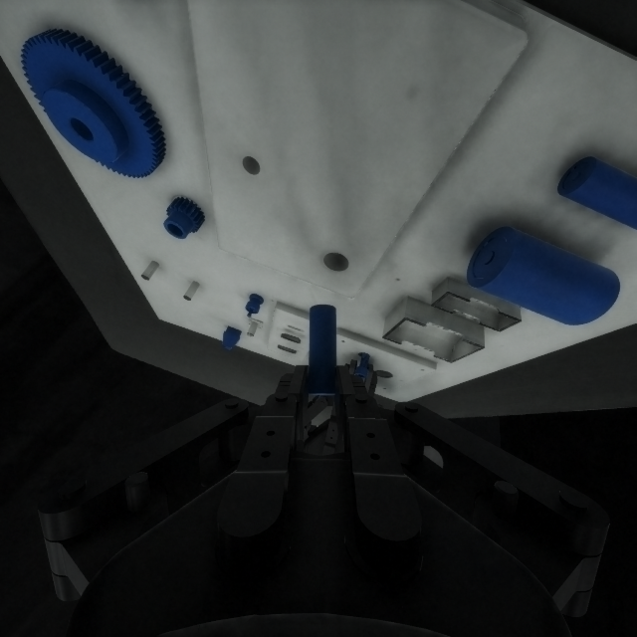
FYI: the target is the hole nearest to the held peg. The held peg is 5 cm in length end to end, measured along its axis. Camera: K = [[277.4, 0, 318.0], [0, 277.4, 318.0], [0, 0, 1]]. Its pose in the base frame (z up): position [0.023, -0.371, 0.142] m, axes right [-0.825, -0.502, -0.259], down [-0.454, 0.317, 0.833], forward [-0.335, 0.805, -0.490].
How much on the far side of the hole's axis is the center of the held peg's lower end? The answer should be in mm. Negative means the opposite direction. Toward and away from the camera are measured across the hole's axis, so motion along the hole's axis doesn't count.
5
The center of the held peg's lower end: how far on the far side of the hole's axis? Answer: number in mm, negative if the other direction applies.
5
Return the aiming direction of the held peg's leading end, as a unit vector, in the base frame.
[0.33, -0.08, -0.94]
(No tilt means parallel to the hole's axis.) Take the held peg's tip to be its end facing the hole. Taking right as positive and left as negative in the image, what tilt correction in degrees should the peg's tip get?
16°
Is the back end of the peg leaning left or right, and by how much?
Right, 16°
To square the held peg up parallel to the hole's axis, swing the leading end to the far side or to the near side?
far side
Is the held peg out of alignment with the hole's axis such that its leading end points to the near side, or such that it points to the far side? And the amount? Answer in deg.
near side, 12 deg
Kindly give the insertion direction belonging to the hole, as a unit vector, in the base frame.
[0.00, 0.00, -1.00]
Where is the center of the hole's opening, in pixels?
(336, 262)
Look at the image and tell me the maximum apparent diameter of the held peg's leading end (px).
26 px
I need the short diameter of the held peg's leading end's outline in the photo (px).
8 px
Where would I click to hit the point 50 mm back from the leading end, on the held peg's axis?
(322, 394)
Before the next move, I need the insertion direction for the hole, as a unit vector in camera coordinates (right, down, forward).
[0.26, -0.83, 0.49]
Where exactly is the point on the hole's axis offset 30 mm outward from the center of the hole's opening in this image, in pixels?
(324, 299)
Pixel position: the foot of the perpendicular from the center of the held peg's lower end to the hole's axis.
(323, 304)
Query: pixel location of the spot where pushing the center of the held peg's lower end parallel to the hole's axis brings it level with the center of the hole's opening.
(335, 267)
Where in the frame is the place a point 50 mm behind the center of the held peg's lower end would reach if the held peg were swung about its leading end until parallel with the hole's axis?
(298, 387)
